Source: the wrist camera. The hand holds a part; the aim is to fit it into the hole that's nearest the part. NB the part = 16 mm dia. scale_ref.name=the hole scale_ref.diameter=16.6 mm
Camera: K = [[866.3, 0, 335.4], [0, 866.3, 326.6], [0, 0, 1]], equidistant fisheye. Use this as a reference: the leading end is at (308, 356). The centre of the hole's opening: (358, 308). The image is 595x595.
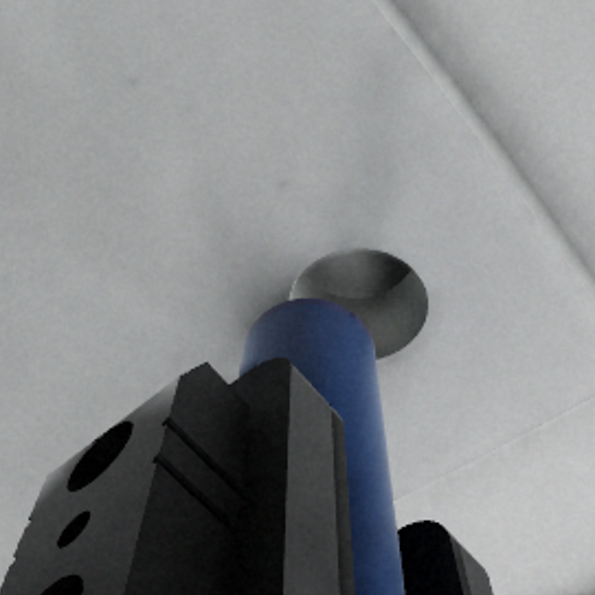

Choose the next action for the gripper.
Swing the part's back end 11° farther from the camera, pivoting on its leading end. Shift the part 6 mm right and 4 mm closer to the camera. Then guide it straight in.
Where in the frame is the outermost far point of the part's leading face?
(309, 412)
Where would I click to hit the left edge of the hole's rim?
(289, 308)
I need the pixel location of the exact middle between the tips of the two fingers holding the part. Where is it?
(297, 569)
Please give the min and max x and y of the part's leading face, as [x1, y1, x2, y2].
[242, 296, 375, 412]
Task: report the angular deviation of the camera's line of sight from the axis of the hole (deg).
36
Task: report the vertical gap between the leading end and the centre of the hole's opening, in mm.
4
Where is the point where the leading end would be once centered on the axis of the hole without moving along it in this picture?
(359, 330)
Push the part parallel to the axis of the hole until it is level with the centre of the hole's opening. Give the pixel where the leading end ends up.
(309, 333)
